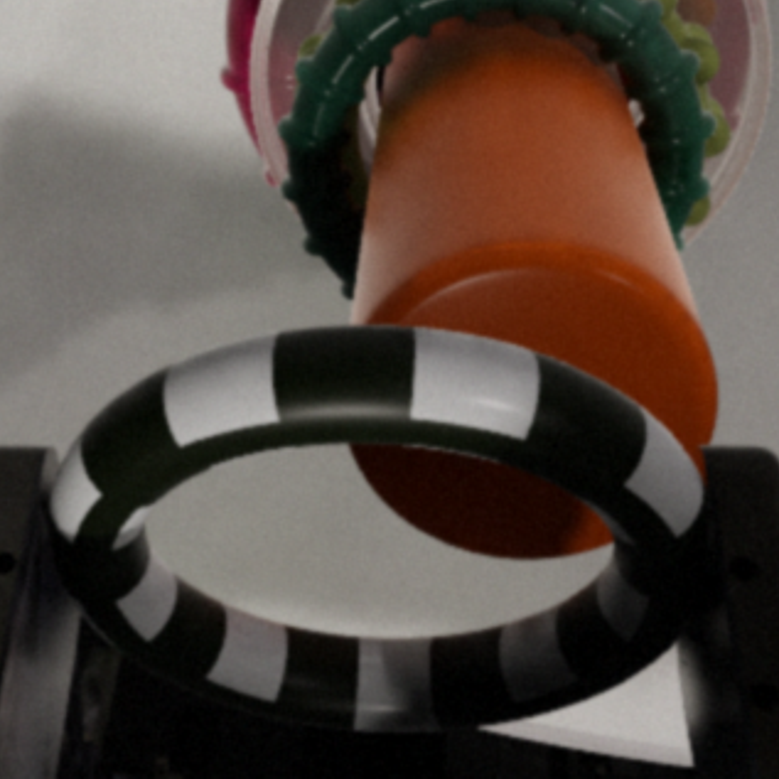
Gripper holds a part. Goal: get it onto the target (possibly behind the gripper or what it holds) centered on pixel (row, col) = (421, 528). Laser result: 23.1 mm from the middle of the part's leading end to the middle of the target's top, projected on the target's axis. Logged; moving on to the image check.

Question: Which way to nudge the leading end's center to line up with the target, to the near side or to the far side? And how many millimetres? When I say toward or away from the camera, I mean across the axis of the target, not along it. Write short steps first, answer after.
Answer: Leading end at (377, 509), target at (528, 421)
Gap along the axis ≈ 23.1 mm
Pushed straight on, it lands at (386, 381)
Its miss has a component of 40.3 px to the near side
Scale that way ≈ 7.96 px/mm
Offset = 40.3 / 7.96 = 5.1 mm
So: 5.1 mm to the far side
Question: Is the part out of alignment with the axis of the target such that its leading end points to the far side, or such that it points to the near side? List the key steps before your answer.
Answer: If it were straight, the part would be seen about 36° from end-on
It's seen about 57° from end-on
Its rear end leans 57 - 36 = 21° to the far side, so its leading end points to the near side
So: Near side
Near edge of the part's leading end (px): (360, 310)
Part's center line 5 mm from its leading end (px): (376, 556)
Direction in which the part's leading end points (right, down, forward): [0.08, -0.75, 0.65]
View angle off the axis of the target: 33°
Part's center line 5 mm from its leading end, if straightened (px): (375, 542)
